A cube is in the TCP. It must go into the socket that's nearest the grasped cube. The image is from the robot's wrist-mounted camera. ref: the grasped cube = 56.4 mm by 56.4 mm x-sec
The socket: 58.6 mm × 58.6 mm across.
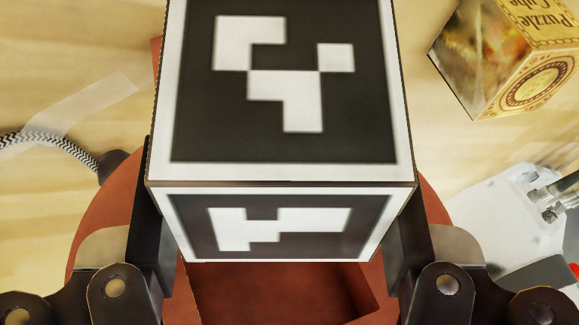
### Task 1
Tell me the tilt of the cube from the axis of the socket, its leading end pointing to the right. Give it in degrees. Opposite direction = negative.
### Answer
1

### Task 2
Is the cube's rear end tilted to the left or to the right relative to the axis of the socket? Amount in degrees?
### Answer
left, 1°

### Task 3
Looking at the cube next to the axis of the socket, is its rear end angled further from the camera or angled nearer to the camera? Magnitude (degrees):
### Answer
nearer, 5°

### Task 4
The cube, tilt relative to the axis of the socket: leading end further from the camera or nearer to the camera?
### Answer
further

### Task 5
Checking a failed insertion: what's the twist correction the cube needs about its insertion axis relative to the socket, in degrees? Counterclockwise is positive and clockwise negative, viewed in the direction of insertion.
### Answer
21°

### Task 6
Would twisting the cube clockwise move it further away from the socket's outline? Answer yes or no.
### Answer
Yes

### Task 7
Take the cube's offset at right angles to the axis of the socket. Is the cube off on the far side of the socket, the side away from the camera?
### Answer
Yes
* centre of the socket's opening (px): (271, 261)
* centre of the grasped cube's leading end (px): (277, 177)
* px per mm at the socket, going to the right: 2.8
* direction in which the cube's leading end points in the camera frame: [-0.04, 0.45, 0.89]
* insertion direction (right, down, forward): [-0.06, 0.52, 0.85]
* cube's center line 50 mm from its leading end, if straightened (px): (286, 76)
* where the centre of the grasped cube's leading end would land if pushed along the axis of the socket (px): (274, 217)
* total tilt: 5°
